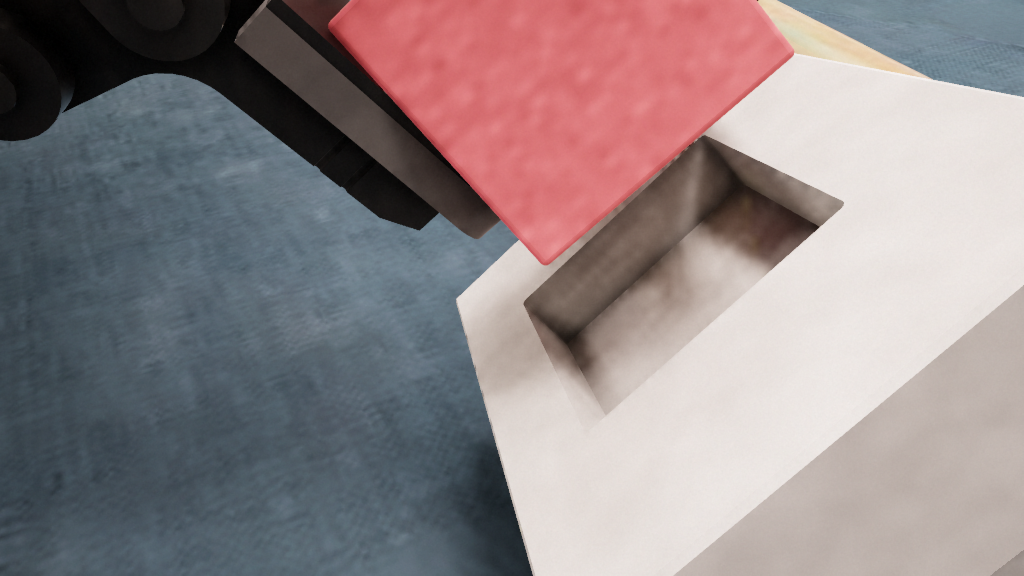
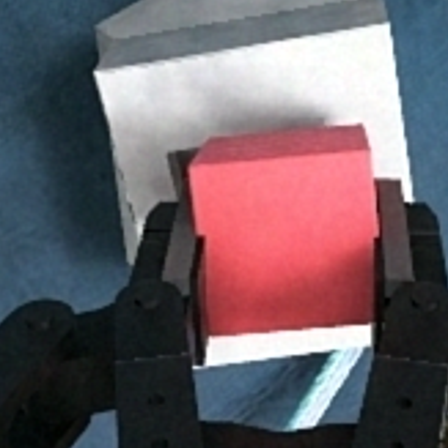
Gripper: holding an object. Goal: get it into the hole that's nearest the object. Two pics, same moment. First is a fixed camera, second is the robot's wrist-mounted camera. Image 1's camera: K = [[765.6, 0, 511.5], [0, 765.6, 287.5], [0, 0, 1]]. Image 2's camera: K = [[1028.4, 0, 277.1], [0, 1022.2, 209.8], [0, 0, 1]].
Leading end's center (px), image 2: (292, 206)
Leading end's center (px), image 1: (643, 150)
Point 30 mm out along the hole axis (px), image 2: (253, 273)
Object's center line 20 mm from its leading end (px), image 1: (543, 30)
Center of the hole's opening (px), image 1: (653, 262)

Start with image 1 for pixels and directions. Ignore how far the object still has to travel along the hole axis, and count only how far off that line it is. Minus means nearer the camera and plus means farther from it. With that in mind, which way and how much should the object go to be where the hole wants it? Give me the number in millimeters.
-6 mm

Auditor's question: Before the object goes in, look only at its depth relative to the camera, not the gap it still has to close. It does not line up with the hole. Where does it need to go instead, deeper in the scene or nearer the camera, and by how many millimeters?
Nearer the camera, 6 mm
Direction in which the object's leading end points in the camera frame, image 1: [0.67, 0.72, 0.19]

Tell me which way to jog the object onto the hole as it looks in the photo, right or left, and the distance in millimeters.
Left, 9 millimeters

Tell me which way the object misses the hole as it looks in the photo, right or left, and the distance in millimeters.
Right, 9 millimeters
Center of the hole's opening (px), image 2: (259, 212)
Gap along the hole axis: 10 mm
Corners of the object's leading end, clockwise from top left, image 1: (540, 214), (719, 59), (799, 52), (545, 269)
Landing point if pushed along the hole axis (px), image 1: (689, 204)

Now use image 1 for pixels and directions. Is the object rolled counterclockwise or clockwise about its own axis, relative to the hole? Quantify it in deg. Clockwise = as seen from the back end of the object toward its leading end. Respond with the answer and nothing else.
Clockwise, 4°

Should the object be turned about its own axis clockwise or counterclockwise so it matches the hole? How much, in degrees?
Counterclockwise, 4°
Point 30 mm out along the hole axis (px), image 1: (499, 95)
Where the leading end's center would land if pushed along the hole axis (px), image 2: (293, 187)

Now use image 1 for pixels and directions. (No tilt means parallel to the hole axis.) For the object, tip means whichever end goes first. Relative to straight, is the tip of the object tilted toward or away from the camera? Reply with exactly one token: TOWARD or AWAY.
TOWARD

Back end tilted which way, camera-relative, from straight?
Away from the camera.
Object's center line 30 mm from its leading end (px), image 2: (288, 239)

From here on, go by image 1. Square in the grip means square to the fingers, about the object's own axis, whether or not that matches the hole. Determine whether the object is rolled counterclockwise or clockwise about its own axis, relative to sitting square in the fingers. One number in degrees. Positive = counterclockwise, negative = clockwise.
+6

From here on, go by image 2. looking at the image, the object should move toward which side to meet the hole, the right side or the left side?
the left side

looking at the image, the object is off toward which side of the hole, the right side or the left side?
the right side

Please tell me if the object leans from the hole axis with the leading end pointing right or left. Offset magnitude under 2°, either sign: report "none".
none
